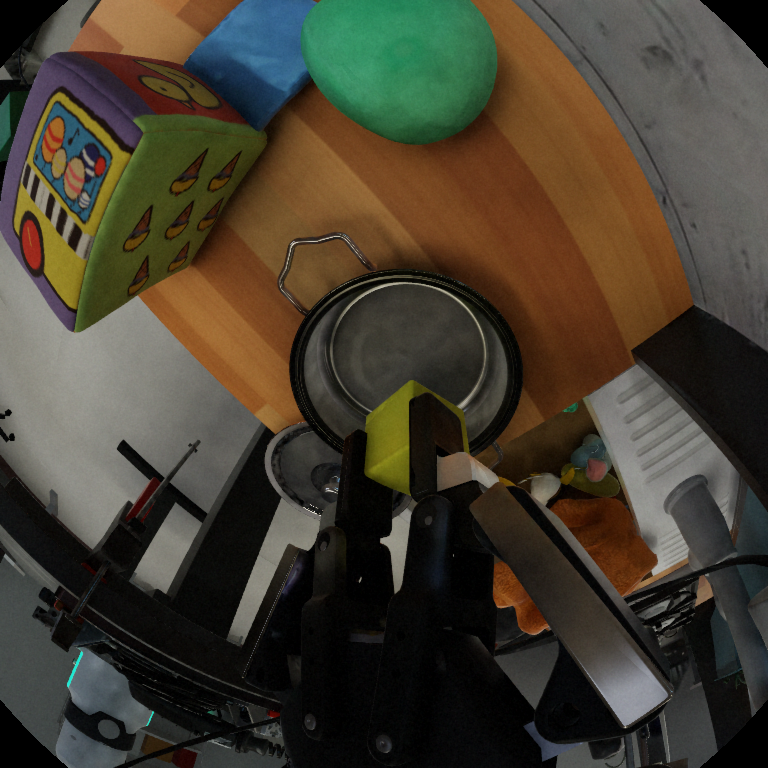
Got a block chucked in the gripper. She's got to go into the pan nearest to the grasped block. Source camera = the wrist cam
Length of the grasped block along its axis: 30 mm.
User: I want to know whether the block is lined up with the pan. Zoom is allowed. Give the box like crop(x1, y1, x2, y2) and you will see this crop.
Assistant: crop(190, 200, 640, 650)
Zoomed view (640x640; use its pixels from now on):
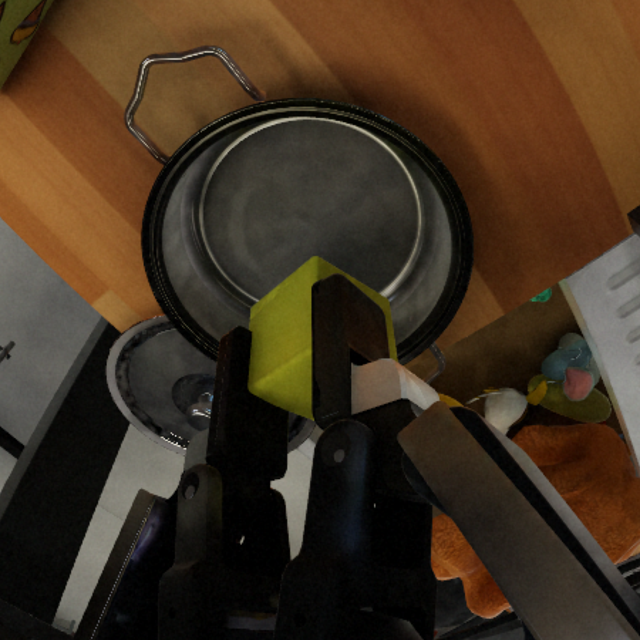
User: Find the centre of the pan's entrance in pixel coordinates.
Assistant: (304, 269)
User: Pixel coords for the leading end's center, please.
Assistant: (319, 302)
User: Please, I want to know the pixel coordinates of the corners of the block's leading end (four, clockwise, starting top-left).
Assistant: (249, 306), (314, 251), (391, 298), (323, 343)
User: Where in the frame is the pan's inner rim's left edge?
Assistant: (147, 255)
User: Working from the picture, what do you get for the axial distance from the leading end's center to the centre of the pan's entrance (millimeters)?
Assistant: 7.5
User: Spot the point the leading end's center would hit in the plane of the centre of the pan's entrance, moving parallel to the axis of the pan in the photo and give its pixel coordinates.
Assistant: (320, 287)
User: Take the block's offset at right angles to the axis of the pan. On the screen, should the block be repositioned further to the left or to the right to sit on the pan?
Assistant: It should be repositioned further to the left.
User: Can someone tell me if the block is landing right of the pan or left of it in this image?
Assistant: It's landing right of it.
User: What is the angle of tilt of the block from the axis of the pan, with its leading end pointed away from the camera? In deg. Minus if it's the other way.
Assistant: -15
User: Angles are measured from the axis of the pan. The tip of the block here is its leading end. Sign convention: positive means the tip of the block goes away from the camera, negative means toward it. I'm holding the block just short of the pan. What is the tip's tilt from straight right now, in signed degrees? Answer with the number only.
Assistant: -15
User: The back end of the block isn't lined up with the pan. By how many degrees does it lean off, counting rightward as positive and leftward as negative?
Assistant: +5°
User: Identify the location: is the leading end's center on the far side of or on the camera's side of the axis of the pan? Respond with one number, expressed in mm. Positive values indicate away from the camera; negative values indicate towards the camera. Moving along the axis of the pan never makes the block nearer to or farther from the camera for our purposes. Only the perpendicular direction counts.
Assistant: 6.1
